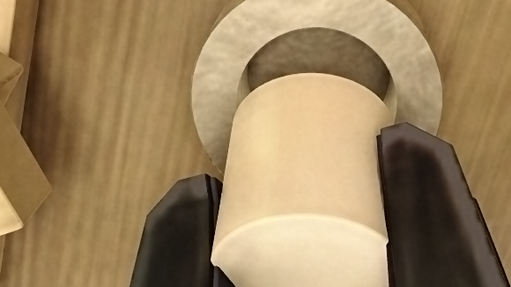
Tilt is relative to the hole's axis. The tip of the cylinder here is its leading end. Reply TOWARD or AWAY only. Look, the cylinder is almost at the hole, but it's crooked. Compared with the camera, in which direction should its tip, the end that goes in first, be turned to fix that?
AWAY

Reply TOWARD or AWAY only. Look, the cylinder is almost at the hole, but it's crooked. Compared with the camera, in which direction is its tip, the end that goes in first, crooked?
TOWARD

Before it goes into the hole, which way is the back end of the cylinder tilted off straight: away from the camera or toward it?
The back end is tilted 22° away from the camera.

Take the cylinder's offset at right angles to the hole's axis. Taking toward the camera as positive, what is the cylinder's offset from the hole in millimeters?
-2.2 mm

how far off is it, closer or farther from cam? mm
farther, 2.2 mm
